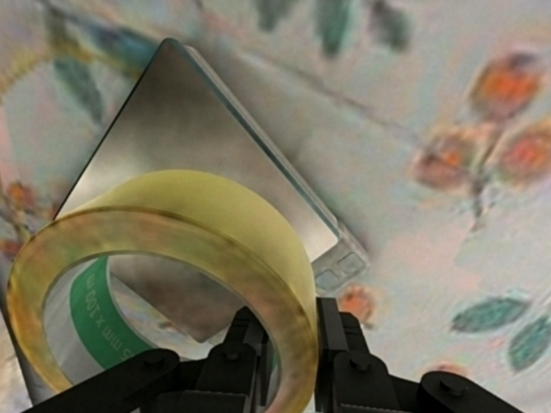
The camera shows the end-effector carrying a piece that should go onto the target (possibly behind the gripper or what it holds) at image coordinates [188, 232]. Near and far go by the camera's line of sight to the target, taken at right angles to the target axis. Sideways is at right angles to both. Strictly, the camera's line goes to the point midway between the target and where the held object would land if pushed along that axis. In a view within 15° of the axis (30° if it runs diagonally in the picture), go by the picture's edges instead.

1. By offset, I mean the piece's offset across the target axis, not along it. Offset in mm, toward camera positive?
-11.5 mm

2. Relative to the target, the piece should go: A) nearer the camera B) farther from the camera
A

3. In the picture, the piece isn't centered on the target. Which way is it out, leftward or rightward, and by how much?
Rightward, 16.4 mm

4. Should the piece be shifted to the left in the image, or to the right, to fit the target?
It should be shifted to the left.
